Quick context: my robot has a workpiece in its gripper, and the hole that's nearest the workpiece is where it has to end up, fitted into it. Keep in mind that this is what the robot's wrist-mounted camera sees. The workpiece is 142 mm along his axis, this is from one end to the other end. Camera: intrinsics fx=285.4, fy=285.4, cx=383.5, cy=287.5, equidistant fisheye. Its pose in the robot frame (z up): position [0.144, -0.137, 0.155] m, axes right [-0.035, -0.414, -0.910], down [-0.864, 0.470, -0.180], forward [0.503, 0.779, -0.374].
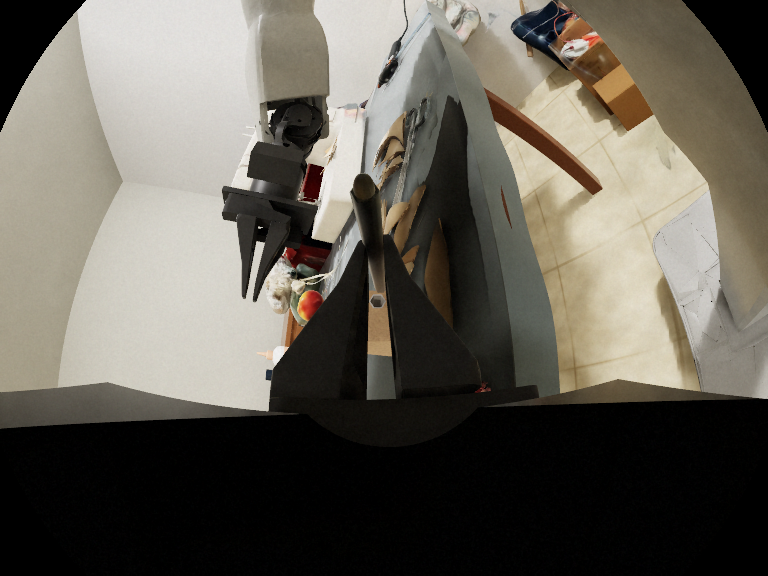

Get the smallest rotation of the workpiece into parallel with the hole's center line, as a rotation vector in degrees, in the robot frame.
[4, 7, 16]
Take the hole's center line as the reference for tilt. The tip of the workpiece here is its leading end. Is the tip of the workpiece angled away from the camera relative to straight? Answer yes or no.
yes
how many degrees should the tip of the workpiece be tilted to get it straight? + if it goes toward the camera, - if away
+18°
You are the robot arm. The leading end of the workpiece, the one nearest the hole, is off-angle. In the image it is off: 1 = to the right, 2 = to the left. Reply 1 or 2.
1
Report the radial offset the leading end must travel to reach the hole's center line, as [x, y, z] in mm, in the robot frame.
[3.6, 0.7, 1.8]
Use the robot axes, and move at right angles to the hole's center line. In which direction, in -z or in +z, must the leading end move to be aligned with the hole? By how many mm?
+z, 1.8 mm
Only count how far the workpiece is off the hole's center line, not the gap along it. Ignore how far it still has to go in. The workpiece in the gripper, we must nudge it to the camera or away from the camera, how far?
Away from the camera, 3.5 mm.
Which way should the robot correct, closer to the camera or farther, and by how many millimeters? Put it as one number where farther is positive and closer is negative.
+3.5 mm
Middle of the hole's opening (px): (377, 301)
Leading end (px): (380, 287)
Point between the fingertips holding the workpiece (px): (375, 246)
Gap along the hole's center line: 28.8 mm
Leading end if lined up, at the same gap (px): (377, 283)
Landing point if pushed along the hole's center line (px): (379, 305)
